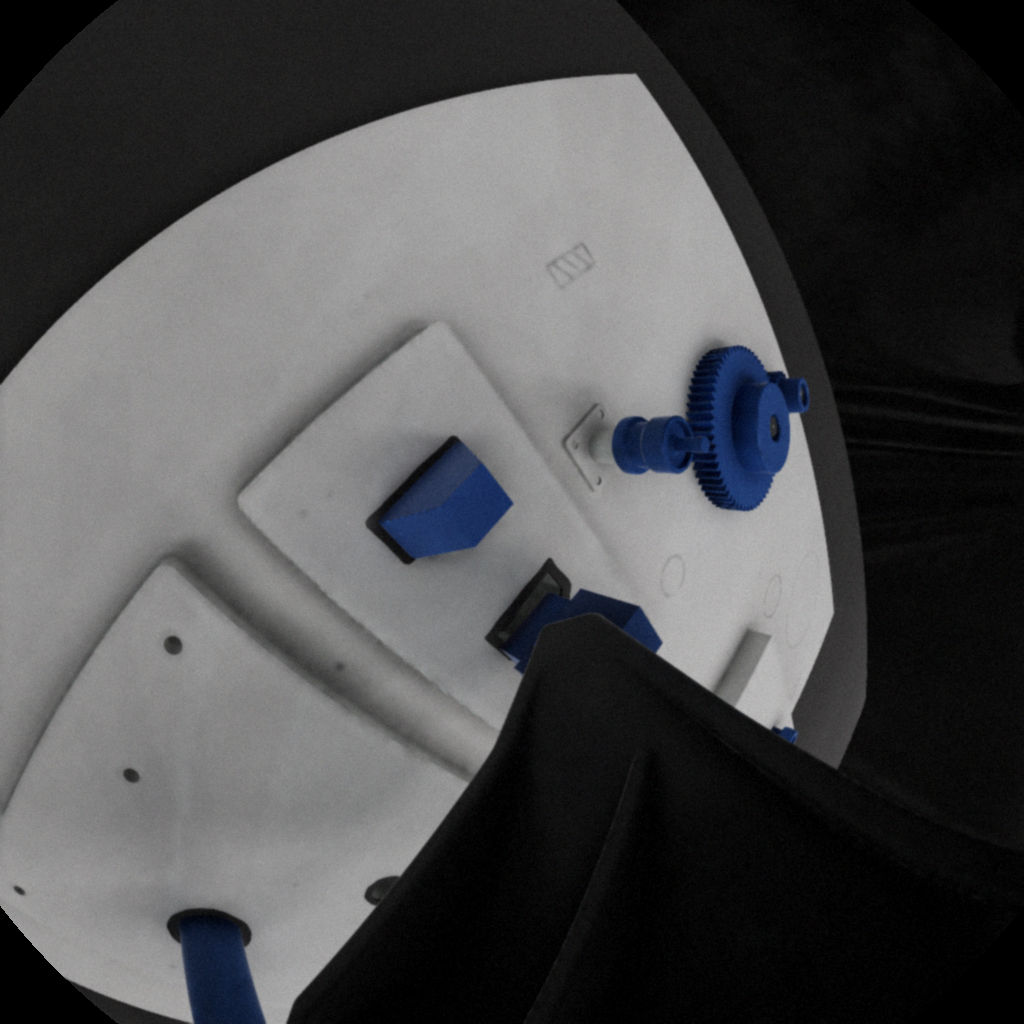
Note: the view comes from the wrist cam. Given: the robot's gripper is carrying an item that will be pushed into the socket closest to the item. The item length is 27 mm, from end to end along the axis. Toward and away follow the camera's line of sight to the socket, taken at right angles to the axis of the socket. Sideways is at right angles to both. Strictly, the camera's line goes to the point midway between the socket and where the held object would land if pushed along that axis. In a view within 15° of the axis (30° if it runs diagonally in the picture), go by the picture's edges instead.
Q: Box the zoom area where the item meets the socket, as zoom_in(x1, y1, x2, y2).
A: zoom_in(410, 540, 620, 750)
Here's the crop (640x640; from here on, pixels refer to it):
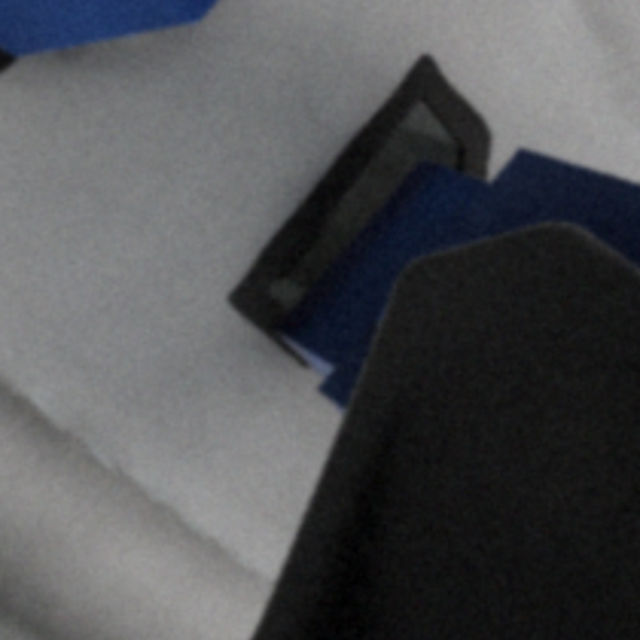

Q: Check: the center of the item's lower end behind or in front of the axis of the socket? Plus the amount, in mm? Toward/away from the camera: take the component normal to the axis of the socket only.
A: 0.0 mm

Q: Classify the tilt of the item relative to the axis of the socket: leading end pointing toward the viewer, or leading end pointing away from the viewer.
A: away

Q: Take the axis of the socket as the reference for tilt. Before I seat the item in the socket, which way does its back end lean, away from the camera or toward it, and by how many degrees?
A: Toward the camera, by 3 degrees.

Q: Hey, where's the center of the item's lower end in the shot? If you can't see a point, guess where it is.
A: (378, 275)

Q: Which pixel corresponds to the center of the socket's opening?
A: (383, 230)

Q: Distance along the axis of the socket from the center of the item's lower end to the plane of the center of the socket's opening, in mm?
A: 1.7 mm

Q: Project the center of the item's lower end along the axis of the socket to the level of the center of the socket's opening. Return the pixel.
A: (364, 268)

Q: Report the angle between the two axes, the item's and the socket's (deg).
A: 3 deg
